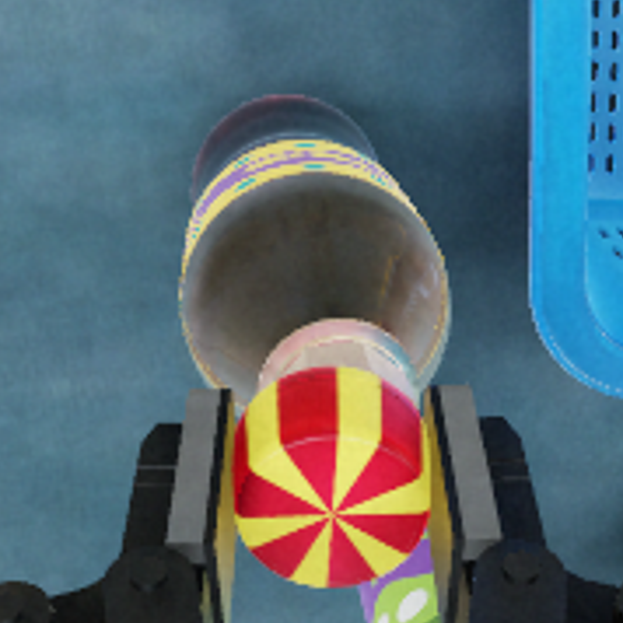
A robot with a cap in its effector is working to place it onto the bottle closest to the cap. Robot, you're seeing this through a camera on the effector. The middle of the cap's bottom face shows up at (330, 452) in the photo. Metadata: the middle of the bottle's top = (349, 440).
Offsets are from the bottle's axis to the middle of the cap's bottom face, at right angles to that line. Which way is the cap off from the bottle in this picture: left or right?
left

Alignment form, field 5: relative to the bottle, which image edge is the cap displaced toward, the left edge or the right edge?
Left edge

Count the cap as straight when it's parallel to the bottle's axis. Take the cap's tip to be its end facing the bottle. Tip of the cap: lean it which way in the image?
Left

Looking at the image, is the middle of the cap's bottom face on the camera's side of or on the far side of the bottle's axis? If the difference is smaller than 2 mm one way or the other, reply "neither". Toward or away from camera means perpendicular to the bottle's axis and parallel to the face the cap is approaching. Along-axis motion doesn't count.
camera's side

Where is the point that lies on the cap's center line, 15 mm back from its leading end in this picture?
(332, 504)

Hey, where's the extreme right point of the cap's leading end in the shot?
(427, 435)

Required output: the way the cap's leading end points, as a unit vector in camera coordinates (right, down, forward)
[0.02, -0.57, 0.82]

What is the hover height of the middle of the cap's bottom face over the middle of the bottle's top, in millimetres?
9.3 mm

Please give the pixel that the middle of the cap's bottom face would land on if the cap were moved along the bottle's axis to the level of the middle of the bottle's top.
(326, 429)

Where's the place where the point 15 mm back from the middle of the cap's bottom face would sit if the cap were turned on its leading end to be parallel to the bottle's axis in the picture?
(339, 494)

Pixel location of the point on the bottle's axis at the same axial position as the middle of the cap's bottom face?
(354, 463)

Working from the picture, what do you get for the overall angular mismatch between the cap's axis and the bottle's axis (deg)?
8°
